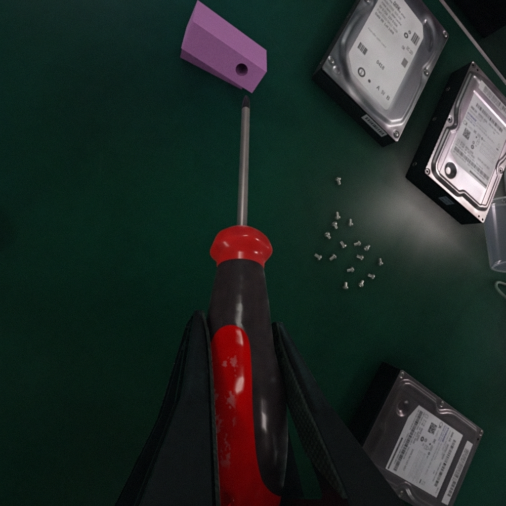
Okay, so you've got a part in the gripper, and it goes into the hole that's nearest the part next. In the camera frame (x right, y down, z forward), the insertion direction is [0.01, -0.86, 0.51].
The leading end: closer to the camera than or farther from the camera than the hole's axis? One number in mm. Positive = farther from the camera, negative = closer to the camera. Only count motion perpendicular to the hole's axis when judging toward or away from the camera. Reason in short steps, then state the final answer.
Leading end at [246, 96], hole at [241, 69]
Gap along the axis ≈ 28.6 mm
Pushed straight in, it lands at [247, 70]
Its miss has a component of 0.2 px farther from the camera
Scale that way ≈ 1.53 px/mm
Offset = 0.2 / 1.53 = 0.1 mm
Answer: 0.1
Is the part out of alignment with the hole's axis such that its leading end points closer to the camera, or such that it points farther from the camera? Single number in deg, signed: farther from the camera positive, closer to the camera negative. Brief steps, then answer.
Leading end at [246, 96]
50 mm back along its center line: [243, 152]
If it were straight, that would be at [243, 151]
The difference has a component of 1.0 px farther from the camera
At about 1.47 px/mm, that's 1.0 / 1.47 = 0.7 mm
Its rear end leans asin(0.7 / 50) = 1° that way, so its leading end points closer to the camera
Answer: -1
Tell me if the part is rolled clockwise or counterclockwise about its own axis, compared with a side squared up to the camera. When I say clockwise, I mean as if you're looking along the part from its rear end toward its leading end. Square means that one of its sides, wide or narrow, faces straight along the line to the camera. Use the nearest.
Clockwise
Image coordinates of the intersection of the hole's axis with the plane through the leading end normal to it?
[240, 95]
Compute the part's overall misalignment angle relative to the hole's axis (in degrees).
1 degree
